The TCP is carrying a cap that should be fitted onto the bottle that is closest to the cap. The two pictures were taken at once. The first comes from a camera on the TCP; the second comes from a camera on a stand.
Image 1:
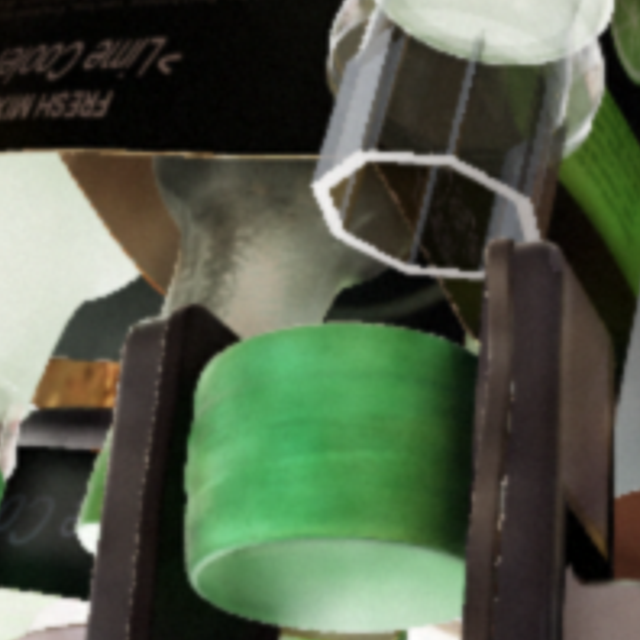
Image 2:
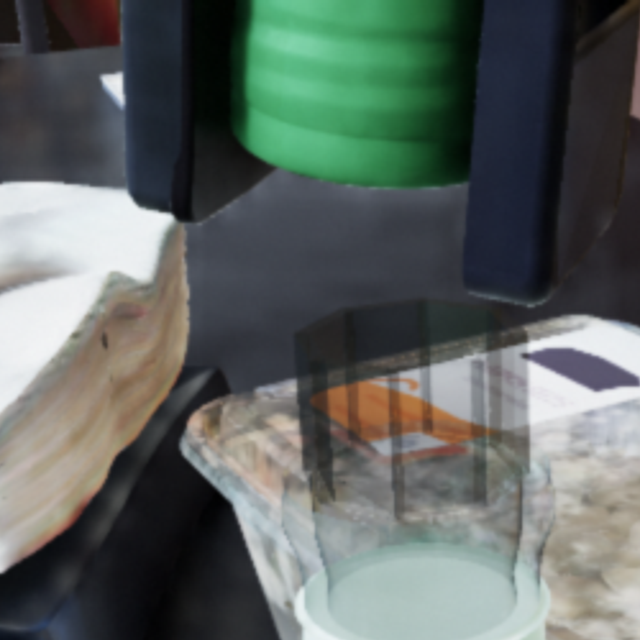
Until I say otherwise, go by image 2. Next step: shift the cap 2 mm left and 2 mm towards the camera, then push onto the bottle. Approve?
Not yet. That move goes the wrong way. Tilt the cap's tail end 8° left and 9° away from the camera, pivoting on its leading end. Shift the cap 2 mm right and 2 mm towards the camera. Then push it straight on.
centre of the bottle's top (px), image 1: (426, 218)
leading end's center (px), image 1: (351, 386)
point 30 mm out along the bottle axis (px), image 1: (346, 532)
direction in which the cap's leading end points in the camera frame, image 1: [0.02, -0.87, 0.50]
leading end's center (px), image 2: (374, 139)
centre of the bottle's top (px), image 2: (408, 332)
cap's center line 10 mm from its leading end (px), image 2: (385, 25)
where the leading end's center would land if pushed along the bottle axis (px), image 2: (385, 328)
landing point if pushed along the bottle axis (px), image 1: (397, 214)
